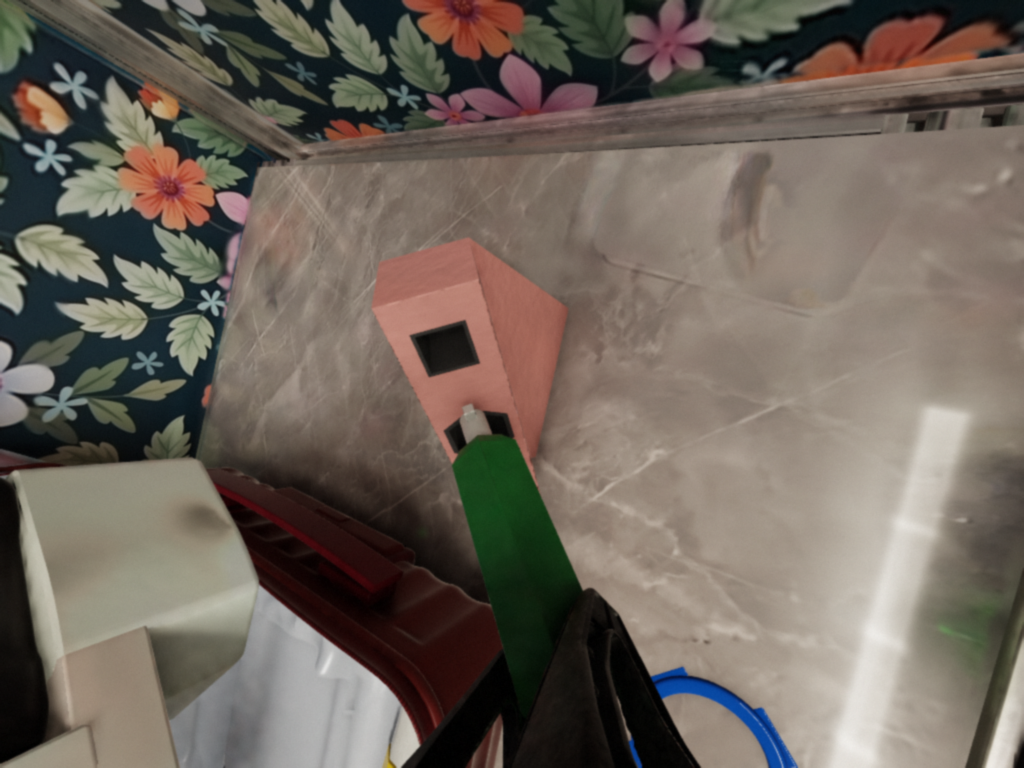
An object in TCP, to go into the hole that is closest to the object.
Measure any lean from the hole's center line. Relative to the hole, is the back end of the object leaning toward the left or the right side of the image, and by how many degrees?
Toward the right side, 8.9 degrees
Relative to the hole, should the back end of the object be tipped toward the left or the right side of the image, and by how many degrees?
Toward the left side, 8.9 degrees
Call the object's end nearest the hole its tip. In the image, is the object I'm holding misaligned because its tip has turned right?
No
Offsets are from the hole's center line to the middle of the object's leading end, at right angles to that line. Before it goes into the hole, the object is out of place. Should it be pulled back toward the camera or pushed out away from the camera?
Pushed out
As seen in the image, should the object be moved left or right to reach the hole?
Right
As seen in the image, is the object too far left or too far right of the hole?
Too far left
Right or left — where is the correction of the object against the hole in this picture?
Right
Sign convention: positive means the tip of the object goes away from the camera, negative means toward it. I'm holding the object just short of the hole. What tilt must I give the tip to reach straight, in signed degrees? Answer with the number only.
3.1
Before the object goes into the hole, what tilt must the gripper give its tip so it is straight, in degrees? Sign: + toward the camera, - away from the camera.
-3.1°
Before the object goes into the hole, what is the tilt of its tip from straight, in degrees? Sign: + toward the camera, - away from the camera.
+3.1°
